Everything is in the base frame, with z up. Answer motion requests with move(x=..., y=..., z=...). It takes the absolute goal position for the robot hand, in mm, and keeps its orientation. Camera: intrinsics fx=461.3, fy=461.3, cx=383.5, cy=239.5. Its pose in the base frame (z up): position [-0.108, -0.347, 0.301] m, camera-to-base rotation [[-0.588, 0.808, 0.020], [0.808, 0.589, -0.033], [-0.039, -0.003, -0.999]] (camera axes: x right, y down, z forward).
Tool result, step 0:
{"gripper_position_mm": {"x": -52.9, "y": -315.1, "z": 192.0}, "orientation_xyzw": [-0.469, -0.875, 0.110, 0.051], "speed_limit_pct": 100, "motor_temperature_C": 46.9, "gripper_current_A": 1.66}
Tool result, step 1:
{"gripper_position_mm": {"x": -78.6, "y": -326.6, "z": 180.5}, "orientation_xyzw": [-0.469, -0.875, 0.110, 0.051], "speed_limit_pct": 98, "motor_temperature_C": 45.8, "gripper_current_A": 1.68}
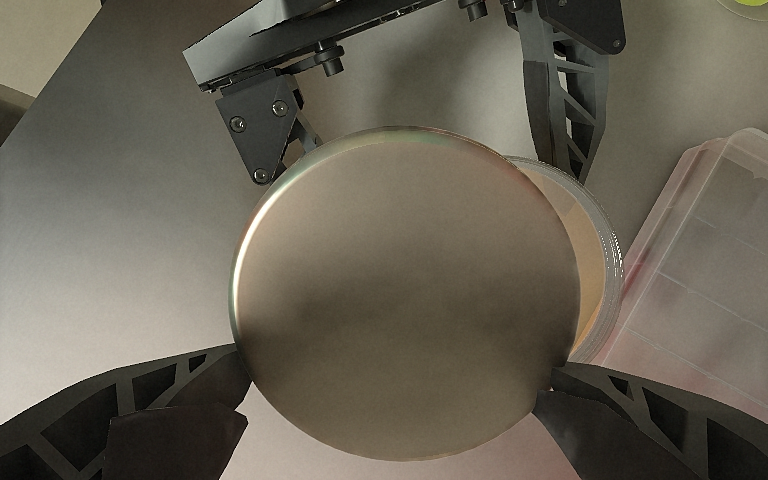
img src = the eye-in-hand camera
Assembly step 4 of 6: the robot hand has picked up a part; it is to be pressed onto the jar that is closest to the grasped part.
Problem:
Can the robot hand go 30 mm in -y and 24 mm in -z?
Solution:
move(x=-78.6, y=-356.6, z=156.5)
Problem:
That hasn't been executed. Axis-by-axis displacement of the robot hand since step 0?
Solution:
{"x": -25.7, "y": -11.5, "z": -11.5}
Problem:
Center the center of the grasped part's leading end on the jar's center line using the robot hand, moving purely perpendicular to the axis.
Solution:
move(x=-99.6, y=-301.6, z=180.5)
